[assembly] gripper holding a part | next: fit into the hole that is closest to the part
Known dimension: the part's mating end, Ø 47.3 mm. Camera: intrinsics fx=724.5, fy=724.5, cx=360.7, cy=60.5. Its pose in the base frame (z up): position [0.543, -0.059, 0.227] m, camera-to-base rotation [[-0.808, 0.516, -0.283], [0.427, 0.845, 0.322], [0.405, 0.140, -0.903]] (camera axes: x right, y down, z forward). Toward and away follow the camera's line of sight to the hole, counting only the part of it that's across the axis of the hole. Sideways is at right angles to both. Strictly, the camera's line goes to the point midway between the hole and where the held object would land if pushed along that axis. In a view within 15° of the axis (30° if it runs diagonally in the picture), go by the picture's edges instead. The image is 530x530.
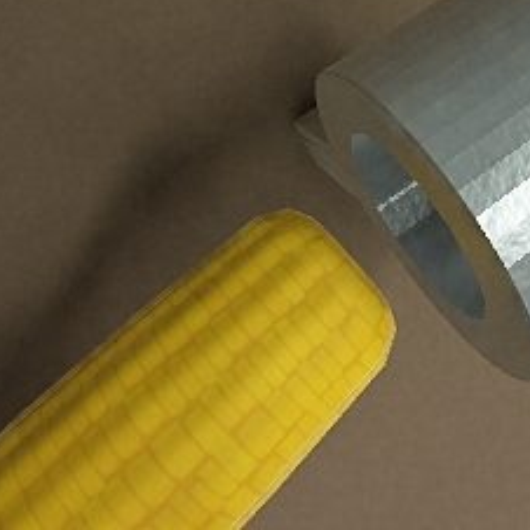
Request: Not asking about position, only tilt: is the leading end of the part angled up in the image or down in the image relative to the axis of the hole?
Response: up
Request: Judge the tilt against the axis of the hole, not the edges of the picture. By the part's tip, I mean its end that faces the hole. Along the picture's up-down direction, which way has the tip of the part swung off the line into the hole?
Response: Upward
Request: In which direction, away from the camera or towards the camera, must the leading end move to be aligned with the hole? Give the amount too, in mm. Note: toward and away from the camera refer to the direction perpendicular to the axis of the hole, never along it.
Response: Hard to tell from this view: somewhere between 7.0 mm towards and 4.0 mm away. I'd look again from closer, or from another side.
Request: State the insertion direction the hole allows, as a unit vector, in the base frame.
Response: [-1.00, 0.01, 0.00]
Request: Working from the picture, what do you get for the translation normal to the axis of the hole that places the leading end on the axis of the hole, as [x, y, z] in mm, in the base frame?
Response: [0.0, -0.6, 5.1]
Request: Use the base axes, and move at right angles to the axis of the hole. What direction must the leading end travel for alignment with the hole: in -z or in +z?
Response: +z
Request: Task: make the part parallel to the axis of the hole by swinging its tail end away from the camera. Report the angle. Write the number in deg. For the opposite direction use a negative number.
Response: -4
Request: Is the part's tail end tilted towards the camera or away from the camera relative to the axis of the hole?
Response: away
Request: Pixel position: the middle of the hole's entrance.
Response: (413, 225)
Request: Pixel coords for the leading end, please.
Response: (350, 259)
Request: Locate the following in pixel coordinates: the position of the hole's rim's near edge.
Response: (437, 209)
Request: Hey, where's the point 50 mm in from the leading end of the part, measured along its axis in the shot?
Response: (184, 417)
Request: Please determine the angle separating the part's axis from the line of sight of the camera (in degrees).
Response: 86 degrees
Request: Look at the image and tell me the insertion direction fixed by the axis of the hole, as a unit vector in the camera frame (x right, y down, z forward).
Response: [0.81, -0.51, 0.29]
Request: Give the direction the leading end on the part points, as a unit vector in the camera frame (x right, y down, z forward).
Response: [0.73, -0.63, 0.25]
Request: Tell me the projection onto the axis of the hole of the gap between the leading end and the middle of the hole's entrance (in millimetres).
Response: 16.4 mm
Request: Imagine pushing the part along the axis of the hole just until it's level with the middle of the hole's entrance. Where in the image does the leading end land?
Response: (404, 220)
